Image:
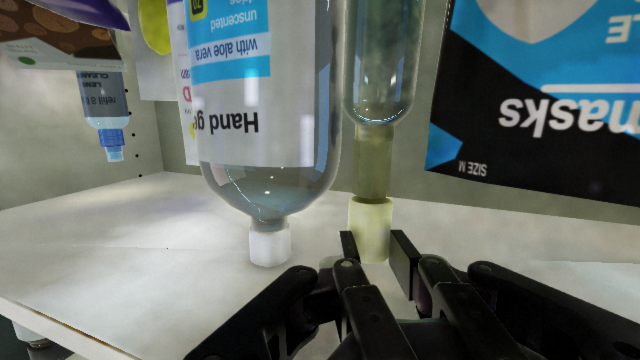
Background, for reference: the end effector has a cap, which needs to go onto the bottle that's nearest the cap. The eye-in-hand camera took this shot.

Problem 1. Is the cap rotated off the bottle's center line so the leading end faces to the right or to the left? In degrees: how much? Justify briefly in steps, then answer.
Leading end at (370, 199)
30 mm back along its center line: (368, 248)
If it were straight, that would be at (368, 246)
The difference has a component of 0.2 px to the right
At about 1.7 px/mm, that's 0.2 / 1.7 = 0.1 mm
Its tail end leans asin(0.1 / 30) = 0° that way
So: 0°

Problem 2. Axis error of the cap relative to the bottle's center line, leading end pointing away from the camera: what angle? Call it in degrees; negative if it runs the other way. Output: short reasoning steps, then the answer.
Leading end at (370, 199)
30 mm back along its center line: (368, 248)
If it were straight, that would be at (368, 246)
The difference has a component of 1.7 px nearer to the camera
At about 0.79 px/mm, that's 1.7 / 0.79 = 2.2 mm
Its tail end leans asin(2.2 / 30) = 4° that way, so its leading end points further from the camera
So: 4
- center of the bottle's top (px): (370, 193)
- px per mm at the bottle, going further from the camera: 0.5
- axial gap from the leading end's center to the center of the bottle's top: 3.5 mm
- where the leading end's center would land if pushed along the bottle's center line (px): (371, 193)
